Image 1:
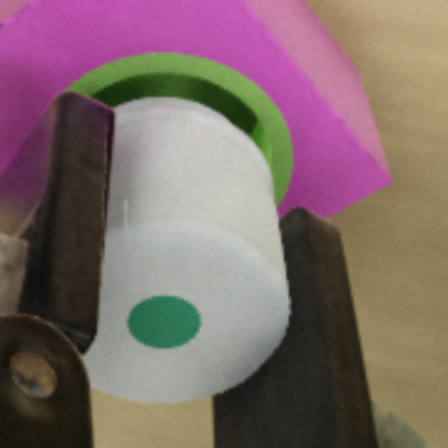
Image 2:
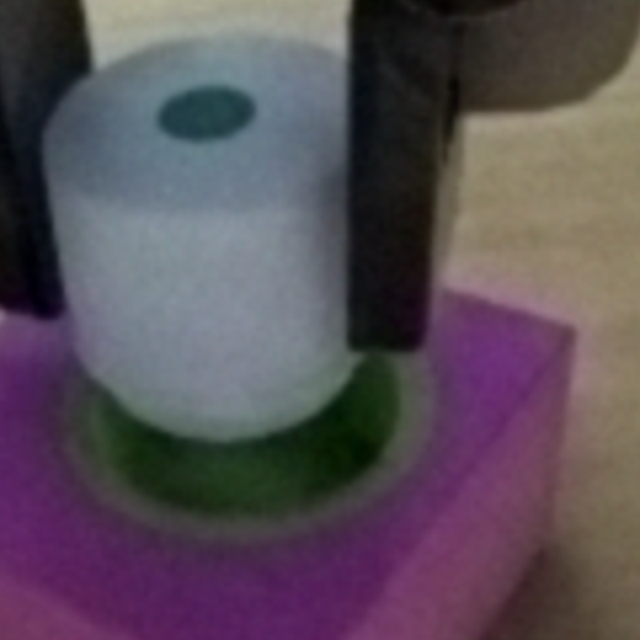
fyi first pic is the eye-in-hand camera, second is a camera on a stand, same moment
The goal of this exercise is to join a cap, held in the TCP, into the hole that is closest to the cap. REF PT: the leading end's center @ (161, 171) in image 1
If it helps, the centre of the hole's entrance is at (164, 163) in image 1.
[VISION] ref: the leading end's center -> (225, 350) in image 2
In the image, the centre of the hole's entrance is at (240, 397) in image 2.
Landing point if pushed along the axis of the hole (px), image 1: (161, 151)
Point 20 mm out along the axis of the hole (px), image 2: (224, 247)

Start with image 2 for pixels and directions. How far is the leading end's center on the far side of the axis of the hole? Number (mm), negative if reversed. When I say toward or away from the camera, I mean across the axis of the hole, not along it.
+2

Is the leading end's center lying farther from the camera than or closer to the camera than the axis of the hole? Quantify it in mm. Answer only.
Farther, 2 mm
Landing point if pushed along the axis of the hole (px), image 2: (229, 384)

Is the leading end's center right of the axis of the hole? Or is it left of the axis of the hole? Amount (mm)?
Left, 1 mm

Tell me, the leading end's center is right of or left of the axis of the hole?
Left
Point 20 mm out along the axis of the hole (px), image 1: (162, 256)
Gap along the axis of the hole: 5 mm
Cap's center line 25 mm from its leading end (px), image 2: (209, 148)

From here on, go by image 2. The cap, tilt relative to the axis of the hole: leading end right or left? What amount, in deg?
Left, 1°

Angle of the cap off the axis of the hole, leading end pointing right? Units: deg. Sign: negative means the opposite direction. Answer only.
-1
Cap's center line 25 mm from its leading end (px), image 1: (163, 299)

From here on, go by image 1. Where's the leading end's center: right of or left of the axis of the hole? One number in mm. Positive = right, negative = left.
0

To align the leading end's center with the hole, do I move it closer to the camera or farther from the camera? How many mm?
Farther, 2 mm

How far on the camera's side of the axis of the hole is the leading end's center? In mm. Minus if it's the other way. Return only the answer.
+2
